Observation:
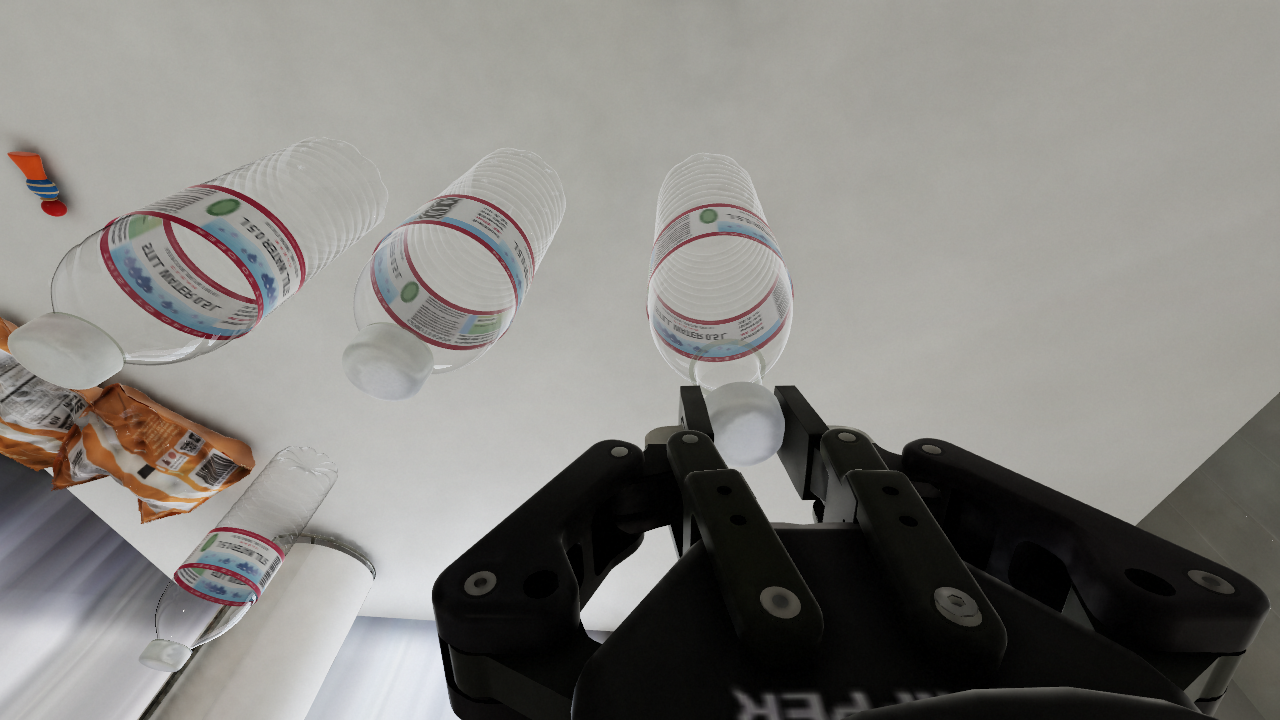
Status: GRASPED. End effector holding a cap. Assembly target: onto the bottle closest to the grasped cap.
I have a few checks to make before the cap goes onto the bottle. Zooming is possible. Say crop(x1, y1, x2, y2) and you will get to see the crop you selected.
crop(660, 360, 790, 490)
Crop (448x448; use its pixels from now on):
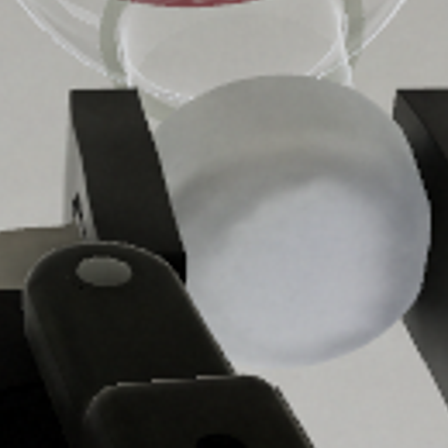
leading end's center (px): (269,191)
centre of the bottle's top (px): (240,100)
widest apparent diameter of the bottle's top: 226 px
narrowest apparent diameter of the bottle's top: 167 px
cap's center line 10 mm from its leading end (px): (286,255)
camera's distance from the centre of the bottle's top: 17.1 cm
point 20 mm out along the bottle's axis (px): (260,244)
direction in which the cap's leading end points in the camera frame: [0.01, -0.50, 0.86]
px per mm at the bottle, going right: 10.1
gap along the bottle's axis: 7.4 mm
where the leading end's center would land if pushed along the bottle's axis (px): (261,140)

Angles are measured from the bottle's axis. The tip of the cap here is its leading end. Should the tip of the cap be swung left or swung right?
It should be swung right.

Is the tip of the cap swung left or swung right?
It's swung left.

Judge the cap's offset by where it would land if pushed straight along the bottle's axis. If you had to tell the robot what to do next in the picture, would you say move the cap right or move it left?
I'd say move it left.

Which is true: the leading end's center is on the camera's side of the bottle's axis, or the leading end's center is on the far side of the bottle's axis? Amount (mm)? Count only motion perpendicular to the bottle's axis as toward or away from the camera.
5.9 mm to the far side

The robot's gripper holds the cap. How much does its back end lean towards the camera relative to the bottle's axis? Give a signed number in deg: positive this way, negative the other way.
7

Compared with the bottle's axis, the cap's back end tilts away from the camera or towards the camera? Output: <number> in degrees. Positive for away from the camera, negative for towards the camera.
-7
